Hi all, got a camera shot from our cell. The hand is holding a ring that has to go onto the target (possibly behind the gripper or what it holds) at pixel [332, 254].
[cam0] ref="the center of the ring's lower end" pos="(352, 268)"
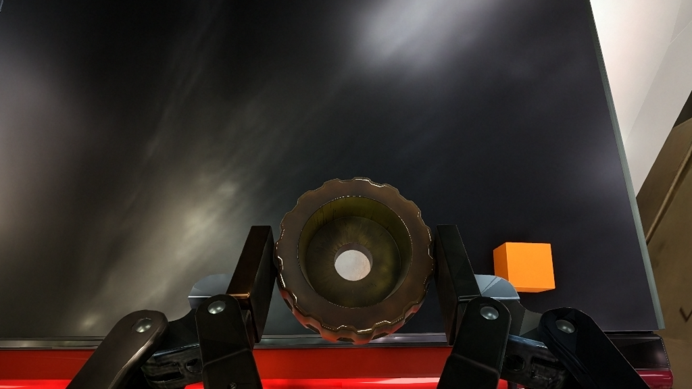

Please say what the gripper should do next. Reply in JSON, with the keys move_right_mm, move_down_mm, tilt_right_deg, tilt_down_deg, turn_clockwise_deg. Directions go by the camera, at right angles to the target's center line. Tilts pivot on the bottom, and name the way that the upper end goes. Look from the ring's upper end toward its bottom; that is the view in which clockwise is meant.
{"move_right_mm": -8.9, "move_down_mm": -7.1, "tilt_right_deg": -1, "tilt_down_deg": 5, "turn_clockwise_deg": 0}
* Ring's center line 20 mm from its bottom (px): (353, 256)
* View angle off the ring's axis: 12 deg
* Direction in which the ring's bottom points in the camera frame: [-0.02, 0.38, 0.93]
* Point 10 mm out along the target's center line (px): (331, 251)
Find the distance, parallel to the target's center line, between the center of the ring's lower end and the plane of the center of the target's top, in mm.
Can't tell exactly when looking along the axis: probably 0 to 19 mm. A look from the side would settle it.
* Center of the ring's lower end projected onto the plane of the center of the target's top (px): (352, 270)
